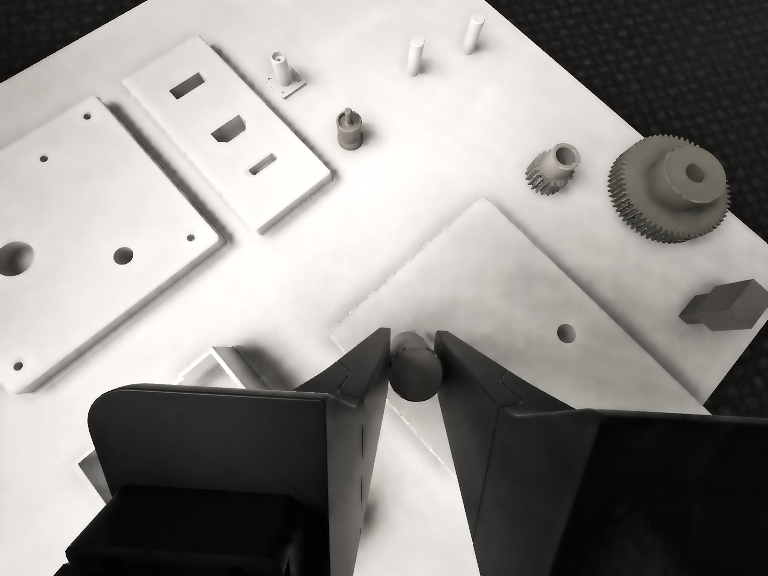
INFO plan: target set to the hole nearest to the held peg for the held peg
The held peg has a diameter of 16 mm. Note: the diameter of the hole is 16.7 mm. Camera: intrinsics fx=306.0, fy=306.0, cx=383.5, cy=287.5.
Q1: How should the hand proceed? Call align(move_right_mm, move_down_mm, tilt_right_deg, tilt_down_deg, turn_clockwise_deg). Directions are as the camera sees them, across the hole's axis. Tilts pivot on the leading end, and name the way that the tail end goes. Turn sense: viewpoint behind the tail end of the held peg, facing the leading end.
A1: align(3.4, -0.2, 5, -9, 0)
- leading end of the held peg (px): [407, 349]
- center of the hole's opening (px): [414, 349]
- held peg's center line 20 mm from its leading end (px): [410, 357]
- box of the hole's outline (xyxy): [396, 330, 432, 368]
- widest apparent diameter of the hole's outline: 38 px
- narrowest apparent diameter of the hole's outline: 36 px
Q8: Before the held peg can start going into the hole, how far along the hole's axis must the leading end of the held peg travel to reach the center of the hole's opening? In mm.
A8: Hard to tell from nearly end-on: probably 0 to 7 mm. A look from the side would help.
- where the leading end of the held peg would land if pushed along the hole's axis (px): [406, 349]
